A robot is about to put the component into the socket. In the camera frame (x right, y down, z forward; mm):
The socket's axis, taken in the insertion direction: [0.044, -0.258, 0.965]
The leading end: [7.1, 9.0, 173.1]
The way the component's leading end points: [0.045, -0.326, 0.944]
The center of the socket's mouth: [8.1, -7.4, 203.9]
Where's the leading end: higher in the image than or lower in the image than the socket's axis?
lower
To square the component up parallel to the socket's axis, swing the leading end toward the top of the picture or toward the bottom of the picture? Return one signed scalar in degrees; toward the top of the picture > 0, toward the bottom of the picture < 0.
-4
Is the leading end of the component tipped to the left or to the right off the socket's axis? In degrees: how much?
0°
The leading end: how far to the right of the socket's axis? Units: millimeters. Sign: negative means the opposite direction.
0
